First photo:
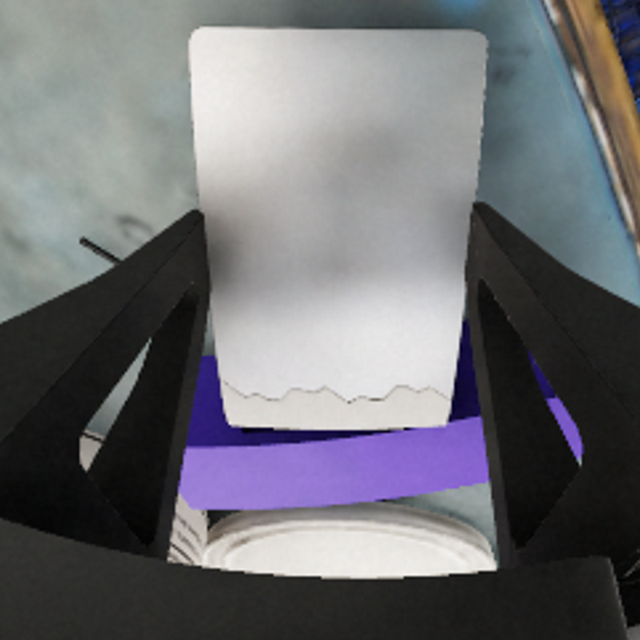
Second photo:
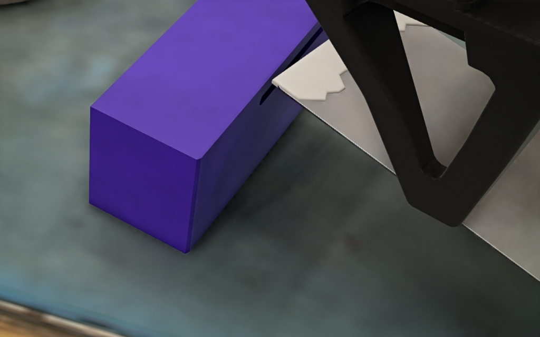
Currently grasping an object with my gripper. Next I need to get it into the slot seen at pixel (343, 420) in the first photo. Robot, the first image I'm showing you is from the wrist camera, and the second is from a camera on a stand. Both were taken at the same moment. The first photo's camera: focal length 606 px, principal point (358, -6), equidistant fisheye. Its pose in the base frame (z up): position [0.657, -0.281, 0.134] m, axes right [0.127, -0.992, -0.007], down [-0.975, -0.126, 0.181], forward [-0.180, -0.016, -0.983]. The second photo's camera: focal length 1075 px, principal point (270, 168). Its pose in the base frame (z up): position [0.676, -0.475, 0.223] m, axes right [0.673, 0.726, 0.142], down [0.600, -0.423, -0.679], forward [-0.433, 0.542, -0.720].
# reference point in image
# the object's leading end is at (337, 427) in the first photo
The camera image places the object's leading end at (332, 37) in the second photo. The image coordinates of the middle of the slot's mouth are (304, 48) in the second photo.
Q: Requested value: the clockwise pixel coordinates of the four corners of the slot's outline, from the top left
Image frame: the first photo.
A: (242, 424), (448, 398), (450, 408), (240, 434)
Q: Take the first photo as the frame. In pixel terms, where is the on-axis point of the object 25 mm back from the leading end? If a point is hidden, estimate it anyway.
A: (337, 351)
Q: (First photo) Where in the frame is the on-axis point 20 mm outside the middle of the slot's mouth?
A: (323, 368)
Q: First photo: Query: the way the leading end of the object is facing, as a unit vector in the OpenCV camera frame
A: [-0.02, 0.99, 0.13]
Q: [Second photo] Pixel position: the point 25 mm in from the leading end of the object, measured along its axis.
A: (404, 89)
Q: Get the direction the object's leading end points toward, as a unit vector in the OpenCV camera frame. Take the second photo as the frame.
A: [-0.74, -0.58, 0.34]
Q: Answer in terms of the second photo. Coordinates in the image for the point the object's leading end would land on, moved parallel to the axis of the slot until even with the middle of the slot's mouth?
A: (309, 27)
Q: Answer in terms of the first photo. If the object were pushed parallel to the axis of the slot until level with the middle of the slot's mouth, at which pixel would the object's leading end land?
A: (344, 444)
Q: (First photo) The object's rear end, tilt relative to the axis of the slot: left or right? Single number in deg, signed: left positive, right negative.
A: -13
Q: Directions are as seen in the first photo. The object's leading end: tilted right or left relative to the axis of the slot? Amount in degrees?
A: 13° left
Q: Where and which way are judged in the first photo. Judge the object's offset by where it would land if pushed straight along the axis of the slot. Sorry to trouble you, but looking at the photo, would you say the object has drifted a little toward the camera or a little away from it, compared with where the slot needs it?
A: toward
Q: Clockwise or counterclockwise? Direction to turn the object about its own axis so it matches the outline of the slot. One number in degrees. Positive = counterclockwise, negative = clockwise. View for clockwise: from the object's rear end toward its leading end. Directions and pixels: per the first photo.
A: -1
